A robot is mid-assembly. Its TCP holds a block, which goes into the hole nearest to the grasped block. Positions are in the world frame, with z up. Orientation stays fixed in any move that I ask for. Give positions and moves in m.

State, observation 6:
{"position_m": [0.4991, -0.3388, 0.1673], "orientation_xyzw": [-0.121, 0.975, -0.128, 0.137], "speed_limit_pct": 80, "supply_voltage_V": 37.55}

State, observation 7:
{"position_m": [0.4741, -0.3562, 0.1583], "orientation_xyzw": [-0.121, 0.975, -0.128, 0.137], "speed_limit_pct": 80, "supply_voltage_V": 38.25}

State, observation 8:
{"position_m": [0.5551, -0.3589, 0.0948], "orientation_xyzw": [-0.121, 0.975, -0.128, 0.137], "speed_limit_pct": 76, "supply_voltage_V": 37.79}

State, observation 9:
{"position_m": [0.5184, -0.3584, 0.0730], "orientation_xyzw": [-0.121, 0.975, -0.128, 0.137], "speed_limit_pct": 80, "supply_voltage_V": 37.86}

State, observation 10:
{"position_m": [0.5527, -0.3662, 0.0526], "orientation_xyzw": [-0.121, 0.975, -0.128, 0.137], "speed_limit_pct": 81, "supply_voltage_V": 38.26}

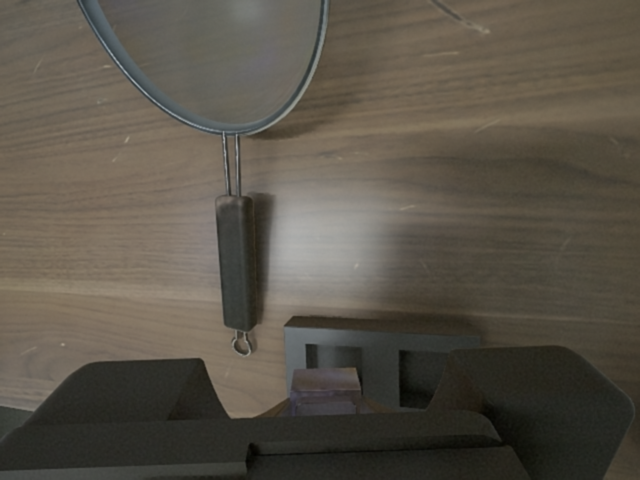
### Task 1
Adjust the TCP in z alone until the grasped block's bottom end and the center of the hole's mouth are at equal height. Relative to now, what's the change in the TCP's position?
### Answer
[0.0000, 0.0000, -0.0239]
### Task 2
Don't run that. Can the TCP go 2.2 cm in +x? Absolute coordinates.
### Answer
[0.5747, -0.3662, 0.0526]
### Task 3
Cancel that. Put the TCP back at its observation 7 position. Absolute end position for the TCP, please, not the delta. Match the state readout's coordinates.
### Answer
[0.4741, -0.3562, 0.1583]
